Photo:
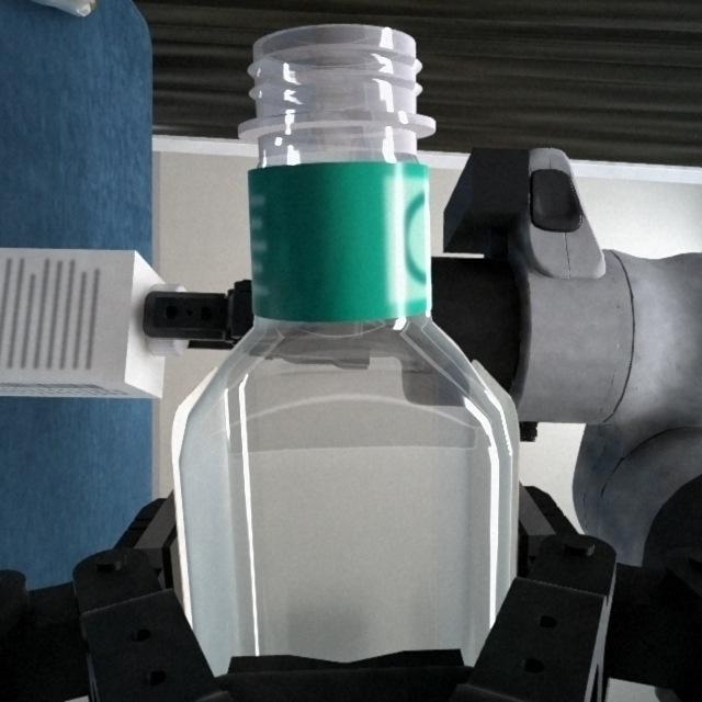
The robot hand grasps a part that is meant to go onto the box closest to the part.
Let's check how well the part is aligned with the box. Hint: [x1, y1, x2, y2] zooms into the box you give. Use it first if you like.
[0, 100, 340, 440]
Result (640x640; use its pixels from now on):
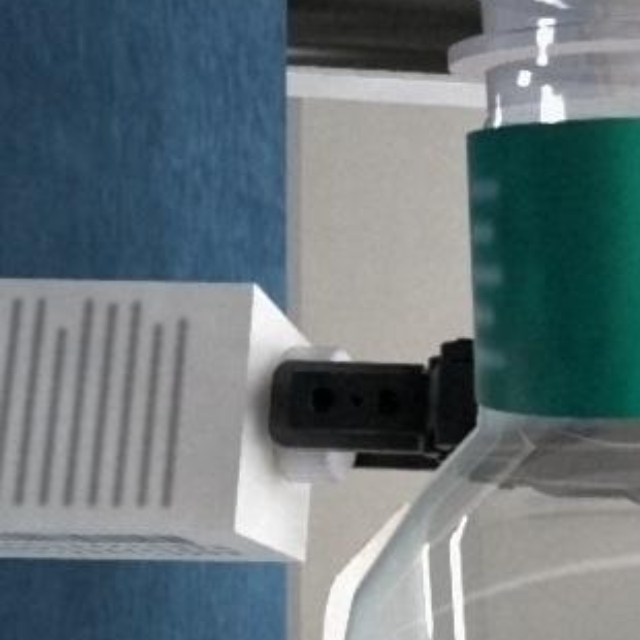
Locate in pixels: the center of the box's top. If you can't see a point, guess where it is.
(281, 433)
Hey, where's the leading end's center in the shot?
(292, 414)
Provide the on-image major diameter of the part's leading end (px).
138 px
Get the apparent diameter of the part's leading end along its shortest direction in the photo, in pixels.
42 px
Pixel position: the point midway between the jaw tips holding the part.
(323, 418)
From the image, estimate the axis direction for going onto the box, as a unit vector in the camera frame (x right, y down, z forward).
[-1.00, -0.02, -0.01]
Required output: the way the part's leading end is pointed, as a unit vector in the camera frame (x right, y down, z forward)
[-1.00, -0.02, 0.00]
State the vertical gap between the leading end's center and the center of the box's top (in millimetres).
2.6 mm
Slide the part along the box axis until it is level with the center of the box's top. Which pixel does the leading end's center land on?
(282, 414)
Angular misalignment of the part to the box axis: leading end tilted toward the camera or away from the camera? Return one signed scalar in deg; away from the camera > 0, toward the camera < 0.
+1
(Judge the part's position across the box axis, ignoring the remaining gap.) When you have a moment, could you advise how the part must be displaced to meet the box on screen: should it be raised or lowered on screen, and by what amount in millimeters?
Lowered, 5.1 mm
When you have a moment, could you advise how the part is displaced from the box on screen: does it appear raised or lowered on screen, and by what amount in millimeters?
Raised, 5.1 mm
